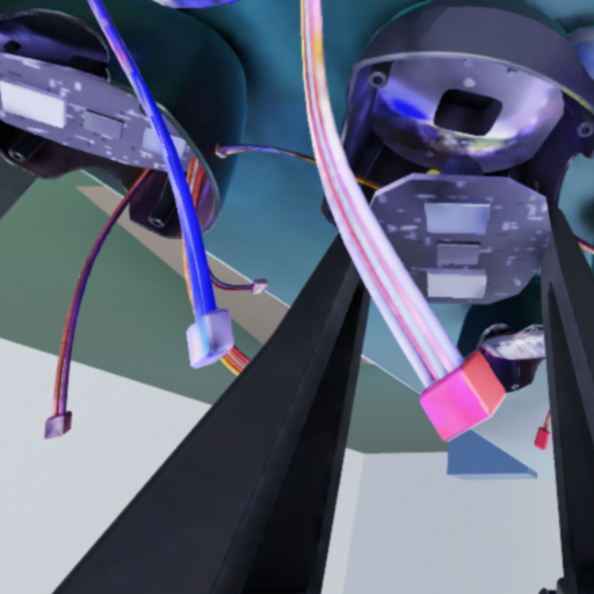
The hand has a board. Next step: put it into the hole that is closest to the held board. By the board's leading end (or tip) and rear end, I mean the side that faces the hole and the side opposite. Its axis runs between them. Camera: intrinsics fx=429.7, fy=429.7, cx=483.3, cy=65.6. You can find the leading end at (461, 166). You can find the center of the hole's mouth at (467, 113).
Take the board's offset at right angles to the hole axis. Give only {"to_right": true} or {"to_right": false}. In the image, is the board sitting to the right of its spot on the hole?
{"to_right": false}
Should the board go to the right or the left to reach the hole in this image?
The right
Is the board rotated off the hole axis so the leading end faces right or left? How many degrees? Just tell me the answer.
0.8° left
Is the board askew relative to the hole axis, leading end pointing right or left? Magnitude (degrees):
0.8° left
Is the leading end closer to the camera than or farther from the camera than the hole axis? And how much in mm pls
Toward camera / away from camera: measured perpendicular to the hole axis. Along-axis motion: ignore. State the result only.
9.0 mm closer
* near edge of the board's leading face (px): (462, 153)
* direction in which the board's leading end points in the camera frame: [0.00, -0.68, 0.74]
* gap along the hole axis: 27.7 mm
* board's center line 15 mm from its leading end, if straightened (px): (458, 216)
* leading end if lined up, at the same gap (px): (463, 184)
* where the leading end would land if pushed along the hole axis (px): (465, 95)
